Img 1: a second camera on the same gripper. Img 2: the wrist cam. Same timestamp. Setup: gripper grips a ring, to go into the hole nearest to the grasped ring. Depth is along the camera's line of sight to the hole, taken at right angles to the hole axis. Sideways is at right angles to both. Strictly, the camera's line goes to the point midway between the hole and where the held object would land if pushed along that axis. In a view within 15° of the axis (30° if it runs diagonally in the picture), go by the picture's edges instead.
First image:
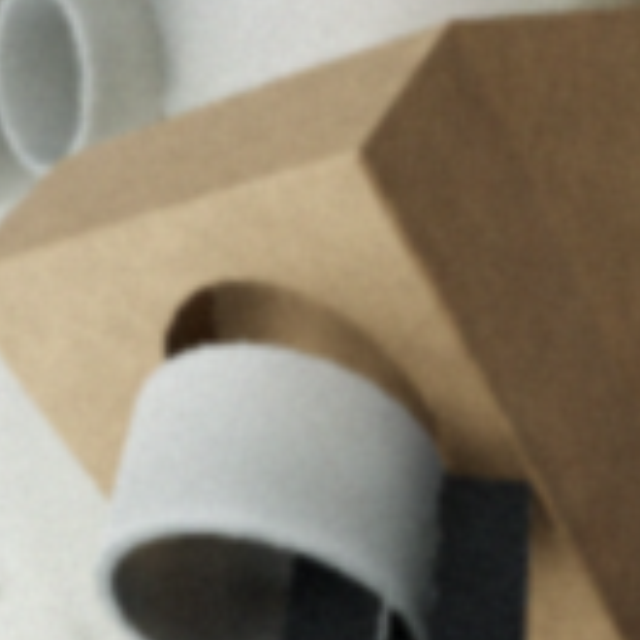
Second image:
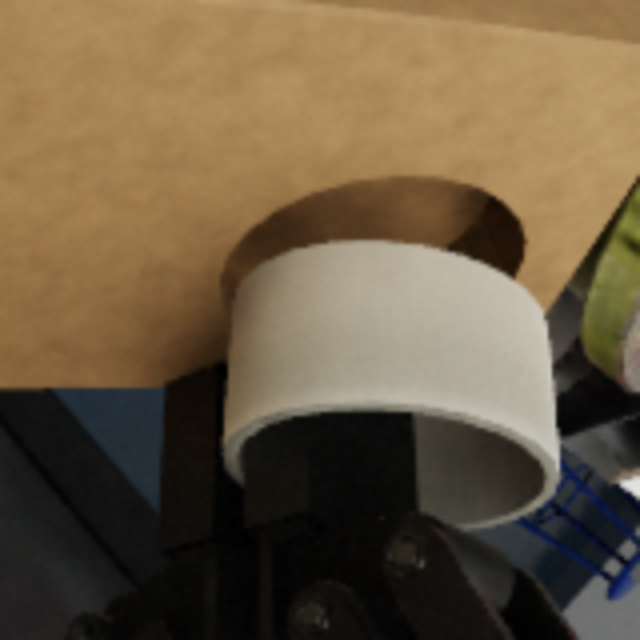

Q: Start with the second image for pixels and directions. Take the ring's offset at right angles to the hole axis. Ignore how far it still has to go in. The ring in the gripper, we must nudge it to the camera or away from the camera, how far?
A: To the camera, 2 mm.
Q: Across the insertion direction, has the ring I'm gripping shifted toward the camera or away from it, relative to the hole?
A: It has shifted away from the camera.
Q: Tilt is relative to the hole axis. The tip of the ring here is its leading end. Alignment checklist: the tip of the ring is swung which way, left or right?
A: right
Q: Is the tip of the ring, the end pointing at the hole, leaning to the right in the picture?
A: Yes
